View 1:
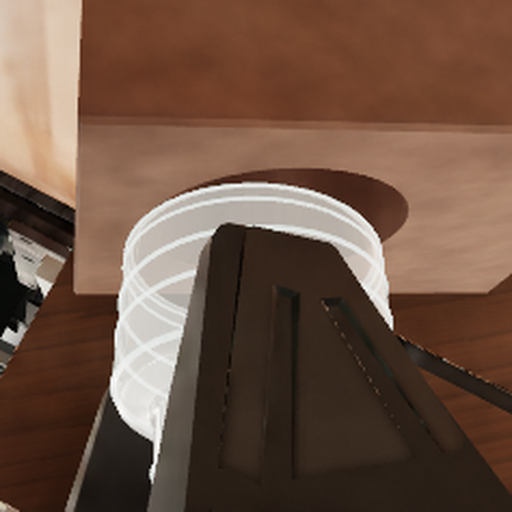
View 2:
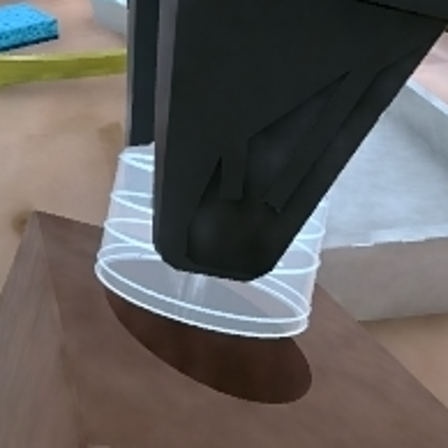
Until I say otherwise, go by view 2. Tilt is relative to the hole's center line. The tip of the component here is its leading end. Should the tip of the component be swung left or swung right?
It should be swung left.

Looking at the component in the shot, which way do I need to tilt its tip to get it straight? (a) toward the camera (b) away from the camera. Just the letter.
b

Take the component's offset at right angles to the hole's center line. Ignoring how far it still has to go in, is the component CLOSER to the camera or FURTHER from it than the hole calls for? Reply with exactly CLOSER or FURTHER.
CLOSER

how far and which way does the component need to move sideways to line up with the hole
2 mm right

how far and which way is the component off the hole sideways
2 mm left

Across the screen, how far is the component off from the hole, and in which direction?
2 mm to the left
